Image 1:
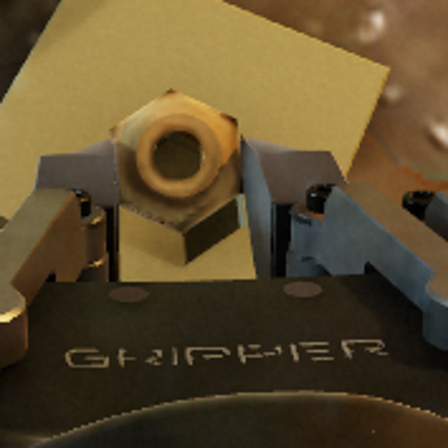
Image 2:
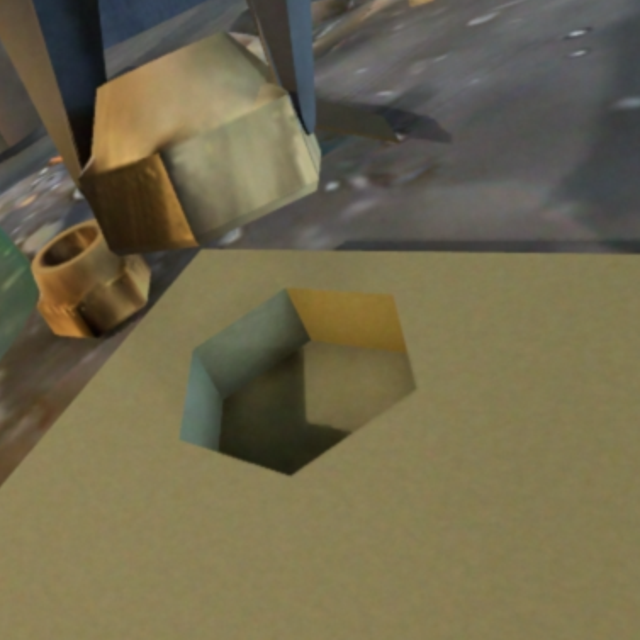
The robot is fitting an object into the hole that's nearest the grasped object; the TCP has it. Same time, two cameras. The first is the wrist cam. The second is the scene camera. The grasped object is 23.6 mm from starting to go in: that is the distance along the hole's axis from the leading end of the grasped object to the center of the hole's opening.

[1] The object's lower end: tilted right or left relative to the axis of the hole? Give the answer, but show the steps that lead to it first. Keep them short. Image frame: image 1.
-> Lower end at x=174, y=166
10 mm back along its center line: x=176, y=160
If it were straight, that would be at x=176, y=147
The difference has a component of 1.7 px right
At about 5.32 px/mm, that's 1.7 / 5.32 = 0.3 mm
Its upper end leans asin(0.3 / 10) = 2° that way, so its lower end points left
So: Left
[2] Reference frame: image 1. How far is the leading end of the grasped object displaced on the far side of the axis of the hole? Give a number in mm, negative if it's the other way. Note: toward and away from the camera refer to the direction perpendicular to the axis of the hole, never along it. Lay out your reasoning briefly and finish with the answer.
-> Image 1: lower end at x=174, y=166, hole at x=174, y=194
Image 2: lower end at x=220, y=208, hole at x=287, y=366
Let g be the gap along the axis, d the offset away from image 1's camera, and s the offset to the right in image 1
s ≈ -0.5 mm
In image 1 it looks 5.6 mm out along the axis: 0.33 g + 0.94 d = 5.6
In image 2 it looks 19.2 mm out along the axis: 0.76 g - 0.57 d + 0.3 s = 19.2
Solving: g = 23.7 mm, d = -2.4 mm
So: -2.4
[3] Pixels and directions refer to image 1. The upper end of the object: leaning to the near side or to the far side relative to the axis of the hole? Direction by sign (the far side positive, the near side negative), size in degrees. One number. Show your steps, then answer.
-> Lower end at x=174, y=166
10 mm back along its center line: x=176, y=160
If it were straight, that would be at x=176, y=147
The difference has a component of 12.0 px to the near side
At about 4.87 px/mm, that's 12.0 / 4.87 = 2.5 mm
Its upper end leans asin(2.5 / 10) = 14° that way, so its lower end points to the far side
So: -14
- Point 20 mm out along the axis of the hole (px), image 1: x=177, y=161
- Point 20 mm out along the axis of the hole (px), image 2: x=224, y=245
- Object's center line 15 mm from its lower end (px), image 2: x=171, y=88
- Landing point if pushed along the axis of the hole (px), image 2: x=294, y=352
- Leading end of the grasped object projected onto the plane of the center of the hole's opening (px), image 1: x=171, y=204
